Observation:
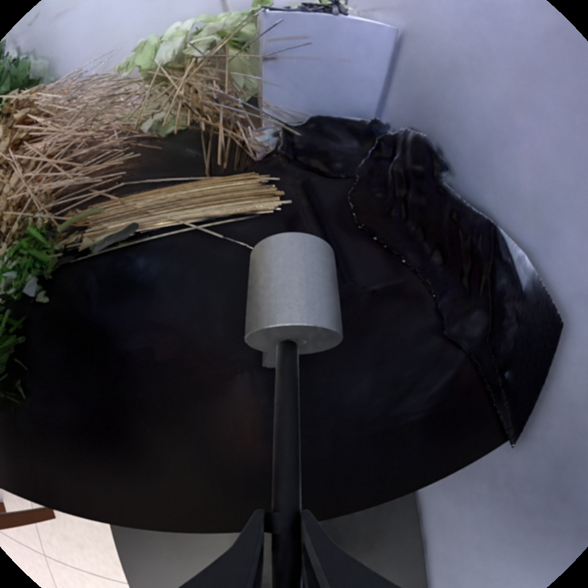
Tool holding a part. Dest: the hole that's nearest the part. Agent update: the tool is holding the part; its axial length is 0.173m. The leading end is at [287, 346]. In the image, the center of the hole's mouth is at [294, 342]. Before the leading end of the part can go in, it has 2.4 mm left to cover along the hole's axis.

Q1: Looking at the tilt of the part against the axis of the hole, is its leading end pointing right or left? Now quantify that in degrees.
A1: right, 1°

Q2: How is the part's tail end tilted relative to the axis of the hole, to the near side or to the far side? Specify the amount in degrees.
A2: near side, 19°

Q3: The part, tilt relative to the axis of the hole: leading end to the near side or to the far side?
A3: far side

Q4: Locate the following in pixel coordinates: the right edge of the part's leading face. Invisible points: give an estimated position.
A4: [298, 346]

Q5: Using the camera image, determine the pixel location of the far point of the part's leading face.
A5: [287, 352]

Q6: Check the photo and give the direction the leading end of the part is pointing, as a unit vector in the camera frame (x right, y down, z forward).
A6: [0.00, -0.68, 0.73]

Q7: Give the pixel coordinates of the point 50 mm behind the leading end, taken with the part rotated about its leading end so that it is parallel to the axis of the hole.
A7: [288, 434]

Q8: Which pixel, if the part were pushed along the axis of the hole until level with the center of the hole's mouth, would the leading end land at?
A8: [287, 342]

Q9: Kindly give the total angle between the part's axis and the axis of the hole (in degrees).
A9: 19°
